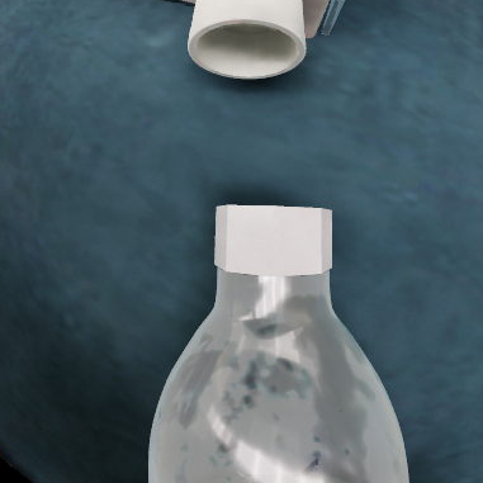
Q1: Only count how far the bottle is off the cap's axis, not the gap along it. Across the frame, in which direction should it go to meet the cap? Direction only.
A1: left
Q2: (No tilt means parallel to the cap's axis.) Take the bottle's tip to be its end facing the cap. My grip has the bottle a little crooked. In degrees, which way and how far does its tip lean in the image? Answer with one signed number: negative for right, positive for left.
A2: -3°
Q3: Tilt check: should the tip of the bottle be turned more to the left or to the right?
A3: left
